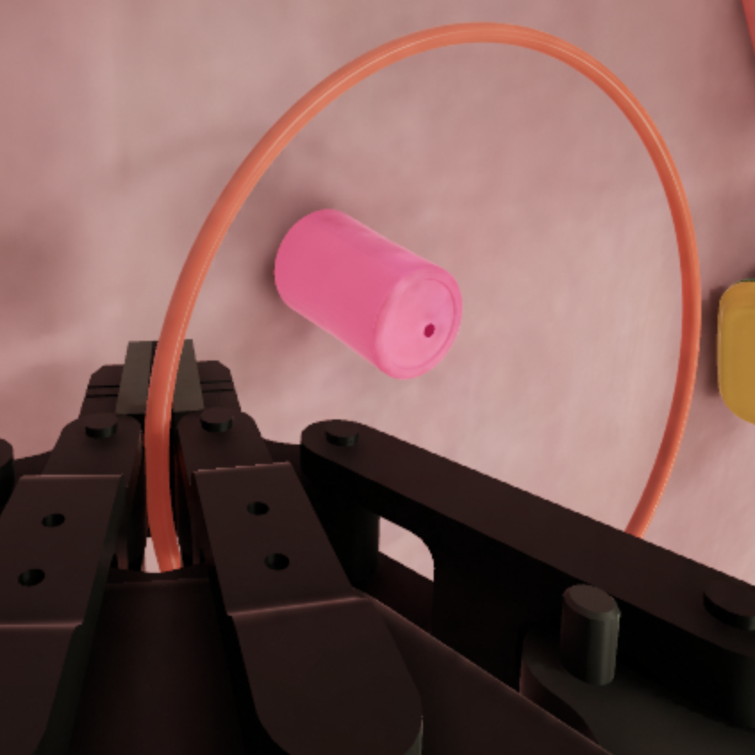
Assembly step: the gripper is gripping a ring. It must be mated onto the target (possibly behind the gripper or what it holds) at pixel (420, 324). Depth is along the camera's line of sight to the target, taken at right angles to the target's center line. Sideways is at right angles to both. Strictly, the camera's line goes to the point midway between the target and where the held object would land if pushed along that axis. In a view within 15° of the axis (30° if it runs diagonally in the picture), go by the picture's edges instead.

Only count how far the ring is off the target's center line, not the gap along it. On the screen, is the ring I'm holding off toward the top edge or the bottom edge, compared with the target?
bottom

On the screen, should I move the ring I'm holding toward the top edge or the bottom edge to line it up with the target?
top

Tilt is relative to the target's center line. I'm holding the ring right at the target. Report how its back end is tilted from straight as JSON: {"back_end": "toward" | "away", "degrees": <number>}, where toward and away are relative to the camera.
{"back_end": "toward", "degrees": 5}

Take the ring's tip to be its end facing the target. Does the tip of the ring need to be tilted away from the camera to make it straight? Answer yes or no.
no

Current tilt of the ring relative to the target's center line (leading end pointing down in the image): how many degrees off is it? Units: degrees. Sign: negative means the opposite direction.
6

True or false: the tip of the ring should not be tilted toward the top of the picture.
False
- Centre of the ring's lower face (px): [474, 383]
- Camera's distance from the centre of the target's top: 17.1 cm
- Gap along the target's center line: 19.5 mm
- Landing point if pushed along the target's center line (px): [408, 345]
